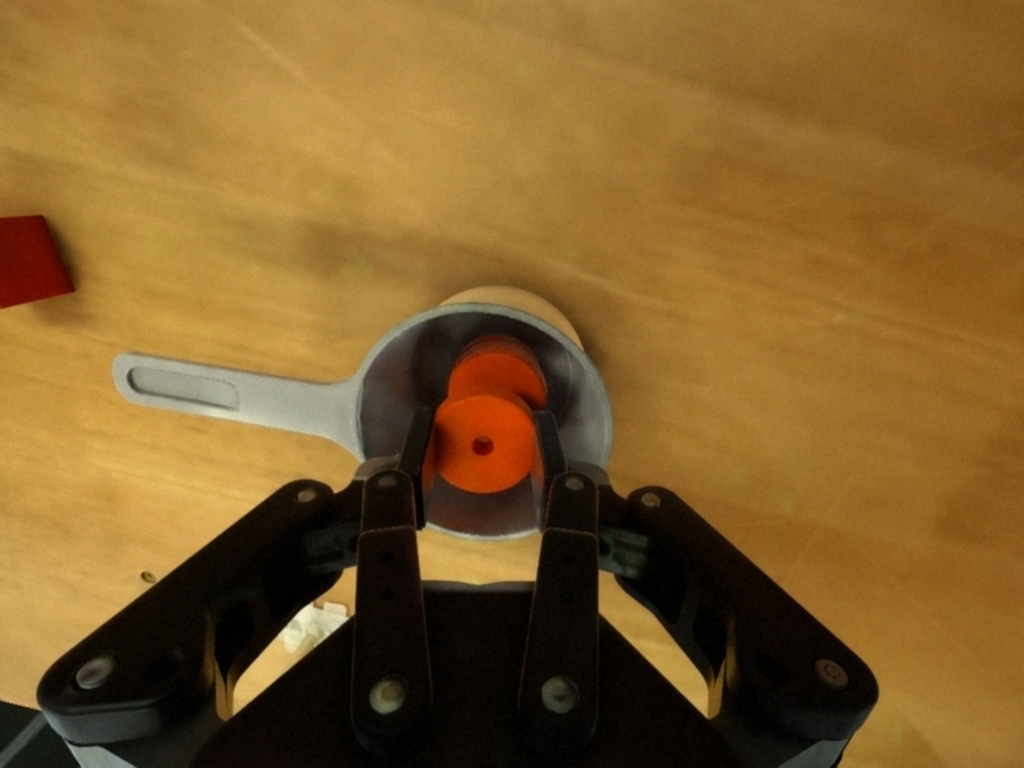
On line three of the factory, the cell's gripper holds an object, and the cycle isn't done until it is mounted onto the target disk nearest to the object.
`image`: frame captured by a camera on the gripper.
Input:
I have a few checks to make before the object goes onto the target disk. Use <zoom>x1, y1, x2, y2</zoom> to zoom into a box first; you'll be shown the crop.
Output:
<zoom>400, 330, 600, 530</zoom>
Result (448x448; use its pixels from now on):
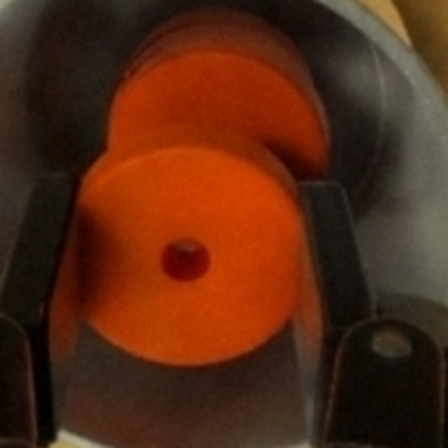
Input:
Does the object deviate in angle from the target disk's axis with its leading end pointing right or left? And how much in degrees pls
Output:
left, 6°
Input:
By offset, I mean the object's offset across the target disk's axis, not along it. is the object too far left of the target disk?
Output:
yes
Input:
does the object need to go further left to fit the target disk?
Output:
no
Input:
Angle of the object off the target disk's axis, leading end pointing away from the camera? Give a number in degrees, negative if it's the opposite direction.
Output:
2
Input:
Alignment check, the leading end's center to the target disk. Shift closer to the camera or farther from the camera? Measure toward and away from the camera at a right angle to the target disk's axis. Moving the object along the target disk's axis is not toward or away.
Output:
closer
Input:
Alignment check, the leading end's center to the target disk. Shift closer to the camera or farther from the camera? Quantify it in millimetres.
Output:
closer, 6.4 mm
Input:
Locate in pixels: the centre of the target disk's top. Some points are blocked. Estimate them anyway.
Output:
(216, 157)
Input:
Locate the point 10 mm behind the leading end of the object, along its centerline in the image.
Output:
(188, 262)
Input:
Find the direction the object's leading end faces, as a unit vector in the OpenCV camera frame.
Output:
[-0.03, -0.37, 0.93]
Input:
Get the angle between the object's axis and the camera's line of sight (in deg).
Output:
28°
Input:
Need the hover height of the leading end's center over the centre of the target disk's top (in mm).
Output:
15.0 mm
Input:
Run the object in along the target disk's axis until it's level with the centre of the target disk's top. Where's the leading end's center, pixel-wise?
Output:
(201, 188)
